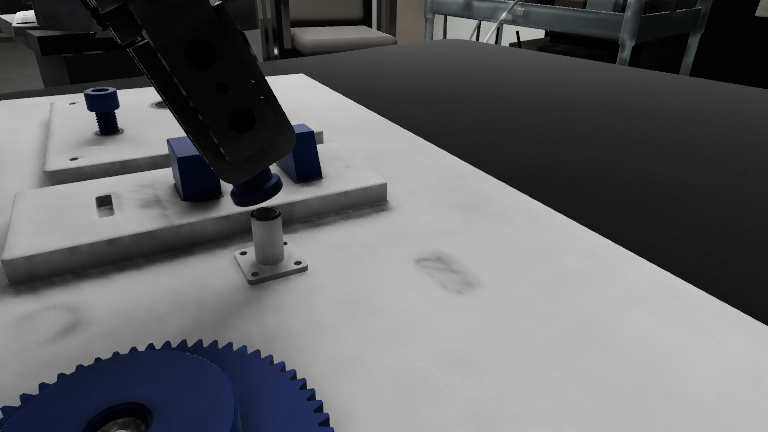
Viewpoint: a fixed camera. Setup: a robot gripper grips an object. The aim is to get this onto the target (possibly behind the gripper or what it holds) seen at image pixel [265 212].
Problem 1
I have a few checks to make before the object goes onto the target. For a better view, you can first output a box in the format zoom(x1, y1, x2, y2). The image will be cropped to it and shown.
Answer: zoom(200, 150, 300, 250)
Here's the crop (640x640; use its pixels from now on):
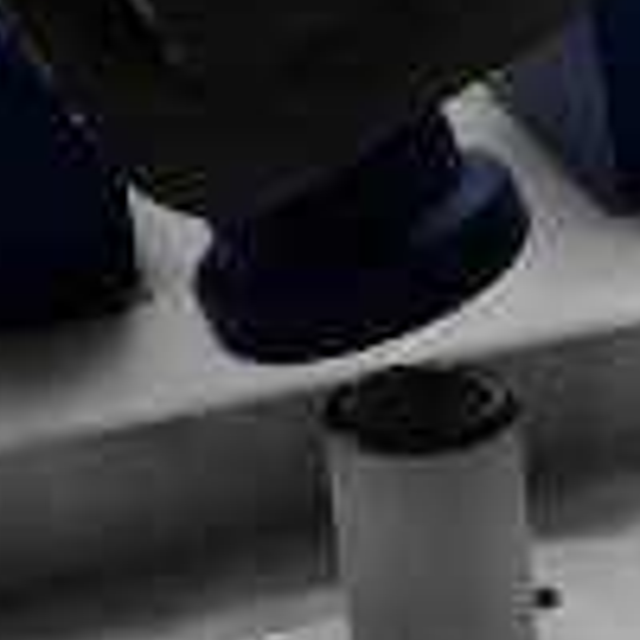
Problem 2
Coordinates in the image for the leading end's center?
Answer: (377, 285)
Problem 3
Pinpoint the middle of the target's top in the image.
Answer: (420, 401)
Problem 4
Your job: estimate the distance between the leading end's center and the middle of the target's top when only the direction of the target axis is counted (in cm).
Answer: 0.45
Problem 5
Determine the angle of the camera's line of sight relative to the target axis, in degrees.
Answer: 63.6
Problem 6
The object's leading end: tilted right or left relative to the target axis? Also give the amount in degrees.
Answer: 16.2 deg right
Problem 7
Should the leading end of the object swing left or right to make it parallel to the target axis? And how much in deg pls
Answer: 16.2 deg left
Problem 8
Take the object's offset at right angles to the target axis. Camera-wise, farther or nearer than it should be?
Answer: Farther
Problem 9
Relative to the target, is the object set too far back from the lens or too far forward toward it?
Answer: Too far back from the lens, 2.7 mm.
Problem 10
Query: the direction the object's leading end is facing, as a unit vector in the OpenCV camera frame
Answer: [0.27, 0.85, 0.46]
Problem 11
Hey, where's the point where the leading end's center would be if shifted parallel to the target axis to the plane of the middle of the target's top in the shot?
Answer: (387, 377)
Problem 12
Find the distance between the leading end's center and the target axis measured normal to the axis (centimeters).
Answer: 0.30
